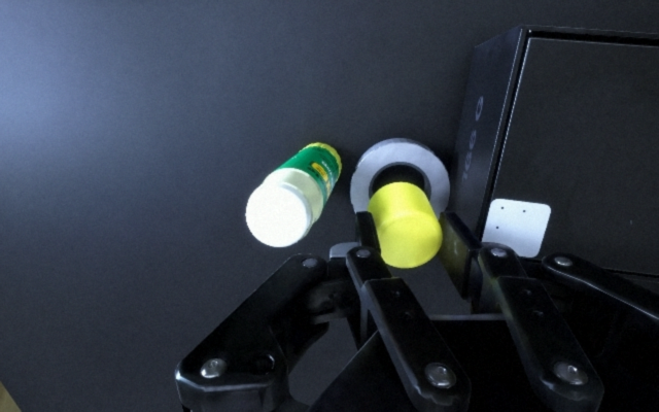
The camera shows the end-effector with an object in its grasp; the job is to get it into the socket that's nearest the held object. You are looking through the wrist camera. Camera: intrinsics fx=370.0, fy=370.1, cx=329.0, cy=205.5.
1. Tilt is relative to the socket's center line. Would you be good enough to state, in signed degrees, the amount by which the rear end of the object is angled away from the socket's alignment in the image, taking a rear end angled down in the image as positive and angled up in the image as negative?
+12°
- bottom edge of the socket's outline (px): [398, 218]
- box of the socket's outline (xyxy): [371, 164, 428, 218]
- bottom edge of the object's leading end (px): [395, 235]
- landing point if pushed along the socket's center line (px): [394, 190]
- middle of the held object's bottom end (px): [397, 209]
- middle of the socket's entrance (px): [399, 192]

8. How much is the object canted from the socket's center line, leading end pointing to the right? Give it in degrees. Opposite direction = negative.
-7
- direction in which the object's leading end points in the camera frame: [0.01, -0.48, 0.88]
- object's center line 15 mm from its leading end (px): [402, 225]
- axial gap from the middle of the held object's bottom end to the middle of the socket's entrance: 37.9 mm
